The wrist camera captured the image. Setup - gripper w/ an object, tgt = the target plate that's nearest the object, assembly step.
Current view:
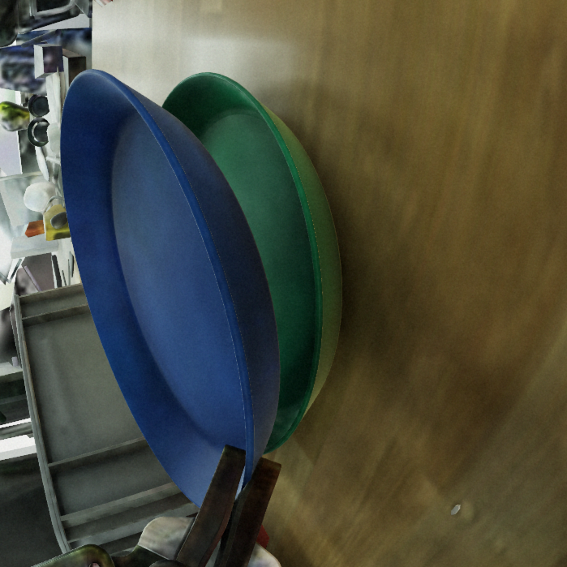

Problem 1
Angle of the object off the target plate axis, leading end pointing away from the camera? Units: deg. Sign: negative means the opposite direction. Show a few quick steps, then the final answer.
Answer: If it were straight, the object would be seen about 71° from end-on
It's seen about 70° from end-on
Its rear end leans 71 - 70 = 1° closer to the camera, so its leading end points farther from the camera
=> +1
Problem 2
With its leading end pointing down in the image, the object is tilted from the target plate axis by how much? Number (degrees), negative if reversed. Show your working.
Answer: Leading end at (174, 288)
20 mm back along its center line: (131, 302)
If it were straight, that would be at (129, 296)
The difference has a component of 6.3 px down in the image
At about 2.42 px/mm, that's 6.3 / 2.42 = 2.6 mm
Its rear end leans asin(2.6 / 20) = 7° that way, so its leading end points up in the image
=> -7
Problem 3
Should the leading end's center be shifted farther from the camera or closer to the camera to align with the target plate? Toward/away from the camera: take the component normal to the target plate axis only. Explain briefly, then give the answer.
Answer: Leading end at (174, 288), target plate at (199, 268)
Gap along the axis ≈ 21.0 mm
Pushed straight in, it lands at (219, 280)
Its miss has a component of 17.6 px closer to the camera
Scale that way ≈ 0.85 px/mm
Offset = 17.6 / 0.85 = 20.7 mm
=> farther
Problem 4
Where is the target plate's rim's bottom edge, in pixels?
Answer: (226, 444)
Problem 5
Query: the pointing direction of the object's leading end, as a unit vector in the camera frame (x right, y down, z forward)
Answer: [0.89, -0.32, 0.33]
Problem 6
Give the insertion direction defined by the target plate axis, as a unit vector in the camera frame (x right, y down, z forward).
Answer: [0.93, -0.19, 0.33]
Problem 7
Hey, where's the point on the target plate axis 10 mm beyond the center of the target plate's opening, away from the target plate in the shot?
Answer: (180, 271)
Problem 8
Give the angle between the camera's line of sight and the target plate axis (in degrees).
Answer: 68
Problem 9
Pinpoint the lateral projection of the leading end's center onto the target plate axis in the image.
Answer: (158, 275)
